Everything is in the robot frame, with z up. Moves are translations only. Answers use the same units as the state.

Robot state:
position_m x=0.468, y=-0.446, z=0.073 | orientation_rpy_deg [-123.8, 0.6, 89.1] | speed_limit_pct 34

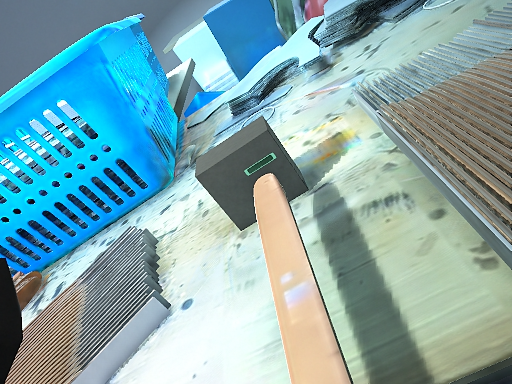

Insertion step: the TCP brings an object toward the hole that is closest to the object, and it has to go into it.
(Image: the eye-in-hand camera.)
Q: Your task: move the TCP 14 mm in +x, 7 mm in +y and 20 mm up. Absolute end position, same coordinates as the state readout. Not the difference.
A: x=0.482, y=-0.439, z=0.093
